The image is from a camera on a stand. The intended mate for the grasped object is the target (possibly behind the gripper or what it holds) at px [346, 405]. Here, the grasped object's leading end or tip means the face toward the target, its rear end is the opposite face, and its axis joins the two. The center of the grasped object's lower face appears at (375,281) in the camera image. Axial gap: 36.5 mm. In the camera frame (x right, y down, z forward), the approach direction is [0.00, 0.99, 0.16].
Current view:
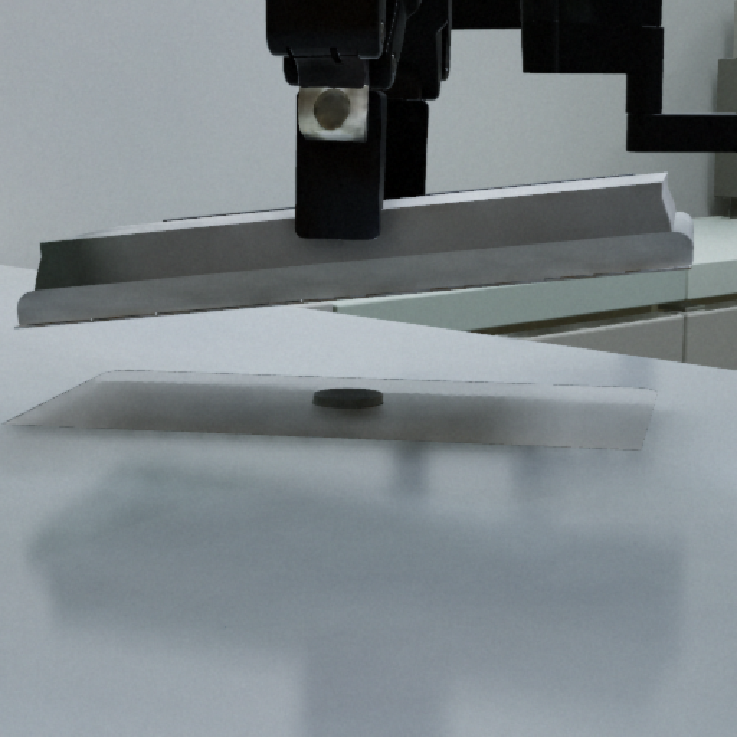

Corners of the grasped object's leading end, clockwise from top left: (9,329), (126,291), (691,239), (700,268)
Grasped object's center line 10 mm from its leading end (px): (371,246)
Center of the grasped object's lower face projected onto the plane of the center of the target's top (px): (375,409)
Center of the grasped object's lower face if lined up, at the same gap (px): (346,279)

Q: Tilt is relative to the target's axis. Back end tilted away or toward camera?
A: away

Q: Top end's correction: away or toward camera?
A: toward

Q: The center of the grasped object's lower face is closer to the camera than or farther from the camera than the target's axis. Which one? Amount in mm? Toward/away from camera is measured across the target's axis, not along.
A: Unclear from this view: probably between 14.0 mm closer and 4.0 mm closer. A closer look or another angle would help.

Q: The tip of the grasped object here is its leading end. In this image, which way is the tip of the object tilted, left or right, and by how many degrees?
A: Right, 6 degrees

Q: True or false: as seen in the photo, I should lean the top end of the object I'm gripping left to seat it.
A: False

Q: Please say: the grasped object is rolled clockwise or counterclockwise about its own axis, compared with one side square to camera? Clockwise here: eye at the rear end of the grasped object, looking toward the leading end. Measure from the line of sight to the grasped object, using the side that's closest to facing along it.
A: Clockwise

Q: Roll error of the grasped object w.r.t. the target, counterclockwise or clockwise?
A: Counterclockwise
